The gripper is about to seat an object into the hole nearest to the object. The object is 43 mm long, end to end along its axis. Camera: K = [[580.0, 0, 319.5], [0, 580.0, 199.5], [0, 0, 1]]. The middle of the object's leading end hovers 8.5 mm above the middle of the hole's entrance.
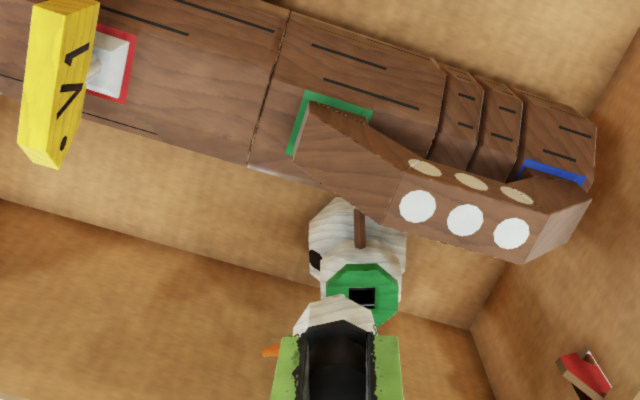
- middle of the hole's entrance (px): (362, 300)
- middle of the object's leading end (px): (335, 302)
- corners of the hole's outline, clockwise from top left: (347, 288), (377, 288), (376, 312), (347, 313)
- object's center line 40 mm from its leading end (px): (337, 383)
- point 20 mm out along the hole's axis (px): (366, 338)
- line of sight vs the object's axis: 32°
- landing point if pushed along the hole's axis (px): (334, 287)
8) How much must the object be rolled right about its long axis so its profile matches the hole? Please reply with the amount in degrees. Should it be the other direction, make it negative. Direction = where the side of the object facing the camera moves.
13
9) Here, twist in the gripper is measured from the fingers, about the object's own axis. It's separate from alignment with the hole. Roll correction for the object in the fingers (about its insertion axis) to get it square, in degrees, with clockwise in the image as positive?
14°
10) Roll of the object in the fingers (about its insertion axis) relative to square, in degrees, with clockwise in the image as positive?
-14°
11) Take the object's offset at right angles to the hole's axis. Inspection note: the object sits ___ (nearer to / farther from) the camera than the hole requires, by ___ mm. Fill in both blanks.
Nearer to, 6.2 mm
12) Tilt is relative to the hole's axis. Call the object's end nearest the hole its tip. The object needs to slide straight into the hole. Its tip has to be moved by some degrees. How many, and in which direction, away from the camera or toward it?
4 degrees, toward the camera.
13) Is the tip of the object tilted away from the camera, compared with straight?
Yes
